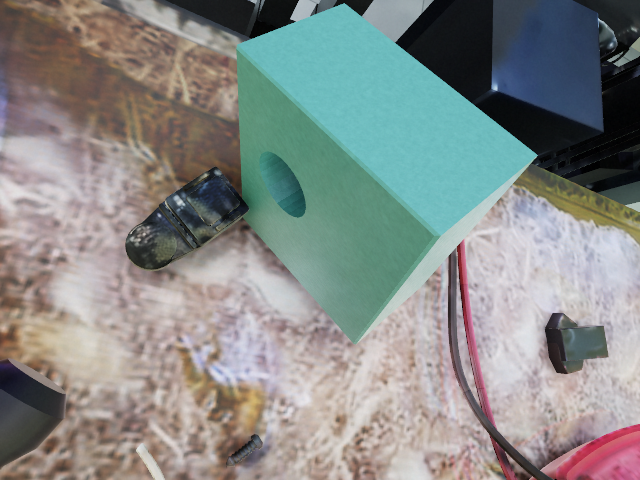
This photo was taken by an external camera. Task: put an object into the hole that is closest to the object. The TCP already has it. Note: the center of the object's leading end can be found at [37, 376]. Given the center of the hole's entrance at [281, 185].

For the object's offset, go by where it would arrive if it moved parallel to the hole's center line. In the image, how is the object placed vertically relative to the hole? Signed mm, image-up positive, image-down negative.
-8.2 mm
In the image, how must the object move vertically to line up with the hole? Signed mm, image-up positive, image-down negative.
+8.2 mm
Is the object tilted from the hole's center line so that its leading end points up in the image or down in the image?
Up
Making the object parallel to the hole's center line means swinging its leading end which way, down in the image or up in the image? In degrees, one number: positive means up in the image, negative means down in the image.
-18
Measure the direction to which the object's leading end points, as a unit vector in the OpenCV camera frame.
[0.49, -0.74, 0.45]
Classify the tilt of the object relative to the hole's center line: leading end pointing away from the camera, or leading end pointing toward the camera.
Away
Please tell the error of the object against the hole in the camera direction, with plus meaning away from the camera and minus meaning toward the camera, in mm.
-2.0 mm
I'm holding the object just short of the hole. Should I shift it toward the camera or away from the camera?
I should shift it away from the camera.
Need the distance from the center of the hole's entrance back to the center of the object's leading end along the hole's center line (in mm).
71.1 mm
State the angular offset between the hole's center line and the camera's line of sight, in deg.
66°
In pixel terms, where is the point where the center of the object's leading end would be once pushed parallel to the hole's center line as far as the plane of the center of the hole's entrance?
[299, 209]
